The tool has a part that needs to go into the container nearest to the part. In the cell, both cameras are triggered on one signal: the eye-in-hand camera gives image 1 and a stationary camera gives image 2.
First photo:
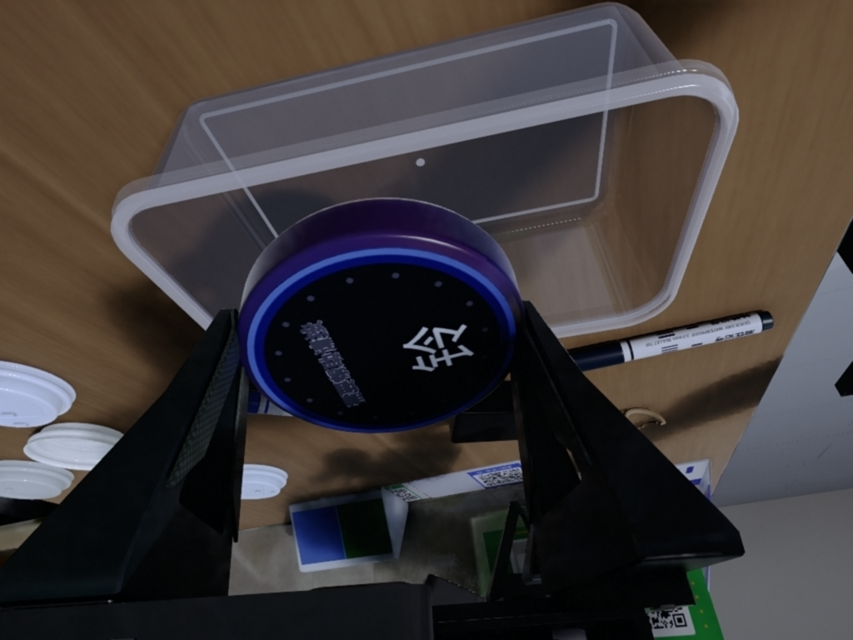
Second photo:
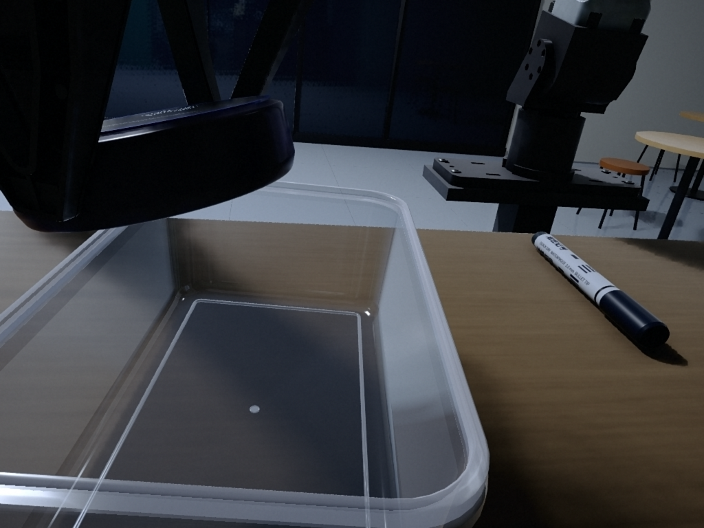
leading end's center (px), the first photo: [382, 307]
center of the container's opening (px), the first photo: [432, 278]
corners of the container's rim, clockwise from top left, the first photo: [94, 219], [745, 81], [662, 318], [266, 383]
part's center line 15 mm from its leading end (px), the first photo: [383, 340]
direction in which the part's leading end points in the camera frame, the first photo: [-0.09, -0.66, 0.75]
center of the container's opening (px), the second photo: [259, 261]
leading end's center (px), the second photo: [169, 188]
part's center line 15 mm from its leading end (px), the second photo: [154, 138]
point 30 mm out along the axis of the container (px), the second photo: [262, 178]
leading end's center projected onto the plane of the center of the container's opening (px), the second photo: [173, 271]
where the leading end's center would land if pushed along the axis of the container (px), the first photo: [380, 240]

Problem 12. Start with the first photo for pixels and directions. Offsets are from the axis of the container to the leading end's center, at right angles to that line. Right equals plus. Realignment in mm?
18 mm

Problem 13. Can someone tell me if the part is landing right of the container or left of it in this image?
It's landing left of it.

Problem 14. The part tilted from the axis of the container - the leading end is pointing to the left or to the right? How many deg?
1° left

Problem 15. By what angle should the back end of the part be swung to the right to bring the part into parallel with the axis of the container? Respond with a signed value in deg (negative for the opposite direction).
-1

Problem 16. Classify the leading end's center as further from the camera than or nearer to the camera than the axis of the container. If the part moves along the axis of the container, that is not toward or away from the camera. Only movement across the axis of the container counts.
nearer

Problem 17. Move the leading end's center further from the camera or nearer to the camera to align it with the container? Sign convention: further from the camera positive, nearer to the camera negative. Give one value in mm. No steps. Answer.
23

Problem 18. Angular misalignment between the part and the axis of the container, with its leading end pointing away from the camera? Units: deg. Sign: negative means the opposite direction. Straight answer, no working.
15
